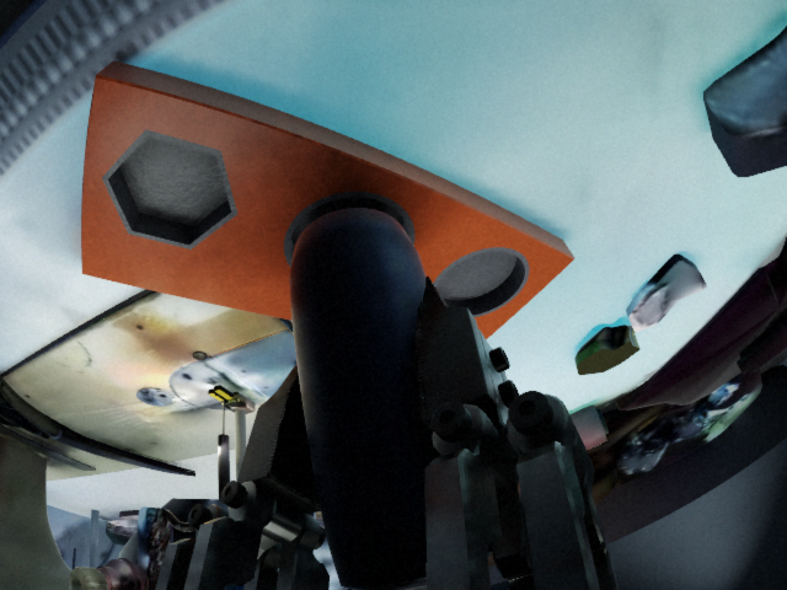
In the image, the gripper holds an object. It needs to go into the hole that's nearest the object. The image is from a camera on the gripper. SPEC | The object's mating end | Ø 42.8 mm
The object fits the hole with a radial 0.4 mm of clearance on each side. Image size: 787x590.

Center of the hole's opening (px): (350, 246)
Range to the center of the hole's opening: 14.4 cm
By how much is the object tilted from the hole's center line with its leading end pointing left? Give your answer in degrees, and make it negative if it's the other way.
0
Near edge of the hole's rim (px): (341, 198)
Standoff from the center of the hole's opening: 5.2 mm
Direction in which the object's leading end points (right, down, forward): [-0.19, -0.76, 0.63]
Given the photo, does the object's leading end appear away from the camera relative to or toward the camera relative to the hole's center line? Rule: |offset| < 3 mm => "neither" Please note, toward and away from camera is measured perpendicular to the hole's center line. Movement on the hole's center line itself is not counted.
neither
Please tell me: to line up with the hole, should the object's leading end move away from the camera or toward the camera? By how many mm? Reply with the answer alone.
2.3 mm away
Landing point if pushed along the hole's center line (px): (349, 241)
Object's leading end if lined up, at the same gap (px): (352, 256)
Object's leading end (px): (351, 251)
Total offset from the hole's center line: 2.3 mm
